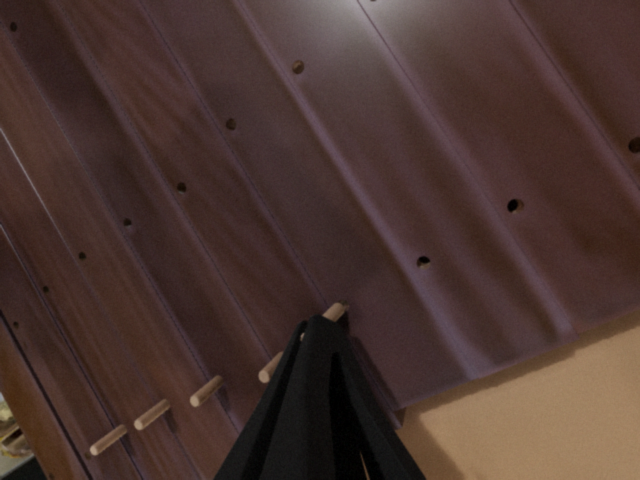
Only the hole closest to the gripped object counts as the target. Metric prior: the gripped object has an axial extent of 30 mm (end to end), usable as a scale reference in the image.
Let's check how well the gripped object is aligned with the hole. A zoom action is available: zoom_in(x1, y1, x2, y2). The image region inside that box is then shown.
zoom_in(290, 250, 390, 350)
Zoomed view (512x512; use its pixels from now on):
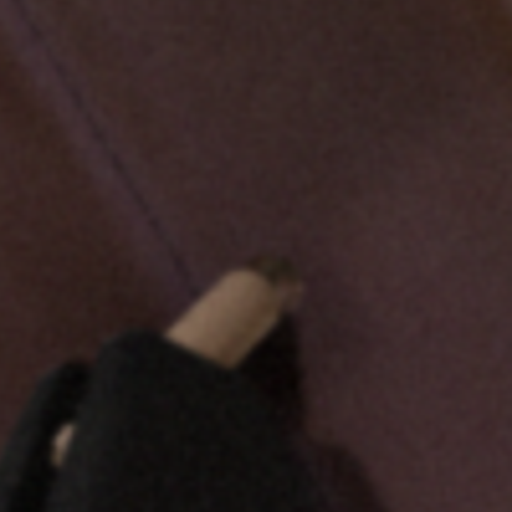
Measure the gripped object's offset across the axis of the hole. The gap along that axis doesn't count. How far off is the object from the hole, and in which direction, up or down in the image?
0.9 mm down
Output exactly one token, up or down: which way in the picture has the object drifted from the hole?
down
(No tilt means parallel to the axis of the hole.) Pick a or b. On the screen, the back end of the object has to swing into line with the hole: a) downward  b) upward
b
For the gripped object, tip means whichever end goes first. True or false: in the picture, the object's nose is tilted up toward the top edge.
True
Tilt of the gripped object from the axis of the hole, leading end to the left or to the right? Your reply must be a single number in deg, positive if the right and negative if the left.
7
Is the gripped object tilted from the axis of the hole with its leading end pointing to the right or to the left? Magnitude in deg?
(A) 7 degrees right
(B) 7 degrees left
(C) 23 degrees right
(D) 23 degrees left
A
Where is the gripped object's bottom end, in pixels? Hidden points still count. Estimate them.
[252, 298]
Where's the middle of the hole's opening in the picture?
[271, 284]
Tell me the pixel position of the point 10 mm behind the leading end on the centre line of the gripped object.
[202, 347]
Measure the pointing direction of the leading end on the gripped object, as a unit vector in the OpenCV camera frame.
[0.44, -0.23, 0.87]
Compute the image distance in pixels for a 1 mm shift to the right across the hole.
11.4
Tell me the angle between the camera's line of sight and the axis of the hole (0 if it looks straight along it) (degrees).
24
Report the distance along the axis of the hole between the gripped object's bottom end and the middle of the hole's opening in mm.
1.4 mm
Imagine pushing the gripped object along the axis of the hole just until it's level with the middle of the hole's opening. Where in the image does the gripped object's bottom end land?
[256, 292]
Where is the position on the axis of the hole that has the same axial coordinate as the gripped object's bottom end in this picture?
[267, 289]
